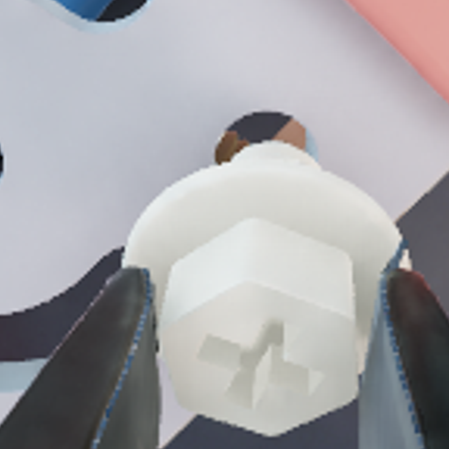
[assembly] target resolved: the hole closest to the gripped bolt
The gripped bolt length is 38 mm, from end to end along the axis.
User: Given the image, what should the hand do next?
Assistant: Swing the gripped bolt's back end 11.5° to the right and 5.6° nearer to the camera, pivoting on its leading end. Then guide it straight in.
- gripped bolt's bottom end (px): x=271, y=177
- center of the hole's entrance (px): x=265, y=160
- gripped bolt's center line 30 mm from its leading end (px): x=260, y=315
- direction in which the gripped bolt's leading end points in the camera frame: [0.04, -0.67, 0.74]
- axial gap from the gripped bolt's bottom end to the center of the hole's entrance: 6 mm
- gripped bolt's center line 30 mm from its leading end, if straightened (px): x=306, y=279
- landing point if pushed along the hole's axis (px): x=266, y=162
